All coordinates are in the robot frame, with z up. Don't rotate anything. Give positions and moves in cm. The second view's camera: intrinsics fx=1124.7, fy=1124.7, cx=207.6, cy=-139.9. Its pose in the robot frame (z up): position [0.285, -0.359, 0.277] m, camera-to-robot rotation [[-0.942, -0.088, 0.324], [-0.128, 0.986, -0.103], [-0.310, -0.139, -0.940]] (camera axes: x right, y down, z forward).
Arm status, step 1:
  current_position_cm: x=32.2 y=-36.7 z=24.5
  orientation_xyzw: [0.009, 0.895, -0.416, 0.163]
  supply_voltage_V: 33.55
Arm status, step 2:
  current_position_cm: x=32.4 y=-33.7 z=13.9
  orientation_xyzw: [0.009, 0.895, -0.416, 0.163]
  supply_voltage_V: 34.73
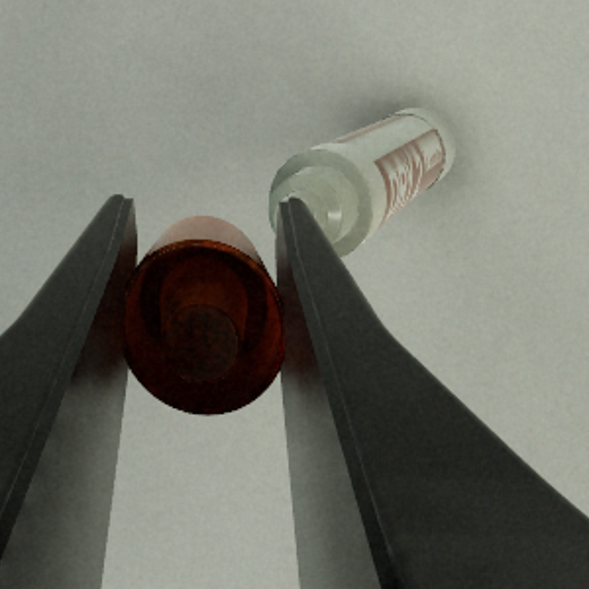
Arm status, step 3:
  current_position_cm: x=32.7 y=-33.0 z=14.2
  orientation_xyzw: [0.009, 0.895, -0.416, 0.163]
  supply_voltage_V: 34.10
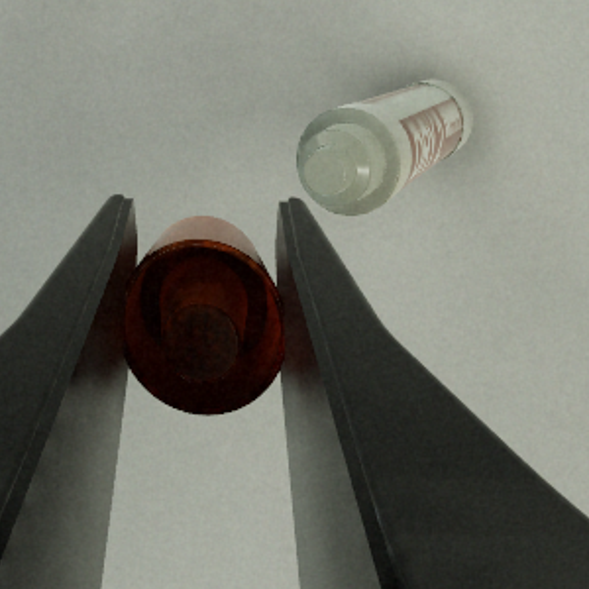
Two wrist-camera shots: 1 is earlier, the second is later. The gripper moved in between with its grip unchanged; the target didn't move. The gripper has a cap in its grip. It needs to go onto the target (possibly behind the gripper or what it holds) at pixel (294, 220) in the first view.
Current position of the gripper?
x=32.7 y=-33.0 z=14.2

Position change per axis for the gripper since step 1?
x=0.5 y=3.7 z=-10.3

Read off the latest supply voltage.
34.10 V
